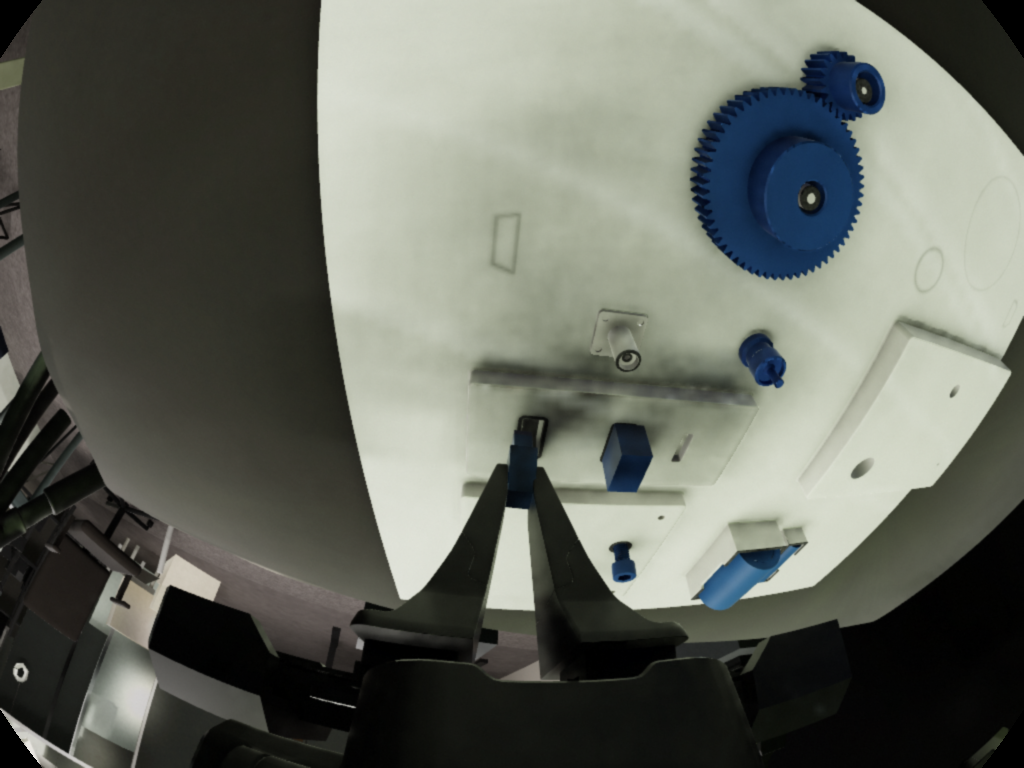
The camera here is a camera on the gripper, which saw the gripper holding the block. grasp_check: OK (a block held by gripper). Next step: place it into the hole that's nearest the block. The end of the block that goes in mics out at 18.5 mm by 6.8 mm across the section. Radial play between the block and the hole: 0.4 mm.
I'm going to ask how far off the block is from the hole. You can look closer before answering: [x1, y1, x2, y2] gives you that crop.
[460, 390, 600, 530]
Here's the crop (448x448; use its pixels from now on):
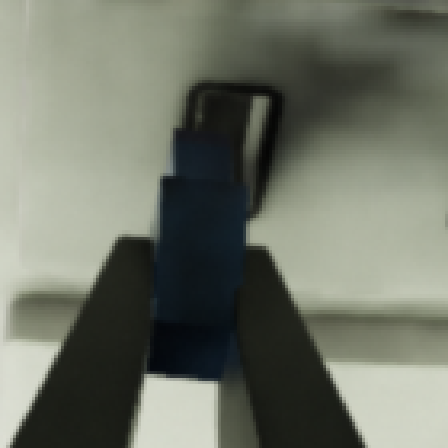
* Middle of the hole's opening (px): [225, 155]
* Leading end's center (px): [190, 185]
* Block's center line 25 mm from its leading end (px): [189, 347]
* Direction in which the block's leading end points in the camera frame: [0.01, -0.59, 0.81]
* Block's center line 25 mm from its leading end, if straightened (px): [188, 351]
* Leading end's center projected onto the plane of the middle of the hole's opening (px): [190, 172]
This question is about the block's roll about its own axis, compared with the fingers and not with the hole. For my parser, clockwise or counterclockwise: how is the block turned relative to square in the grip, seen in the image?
clockwise
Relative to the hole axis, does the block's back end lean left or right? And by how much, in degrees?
0°
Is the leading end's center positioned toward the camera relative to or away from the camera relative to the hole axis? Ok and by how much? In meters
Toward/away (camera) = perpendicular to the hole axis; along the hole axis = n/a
Away, 0.003 m
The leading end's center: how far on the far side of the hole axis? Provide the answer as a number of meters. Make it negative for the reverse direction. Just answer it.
0.003
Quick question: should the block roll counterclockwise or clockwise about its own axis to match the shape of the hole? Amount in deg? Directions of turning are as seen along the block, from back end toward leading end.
Counterclockwise, 3°
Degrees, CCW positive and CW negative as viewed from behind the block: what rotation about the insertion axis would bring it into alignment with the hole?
3°
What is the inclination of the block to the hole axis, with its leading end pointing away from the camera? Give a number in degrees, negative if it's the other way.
2
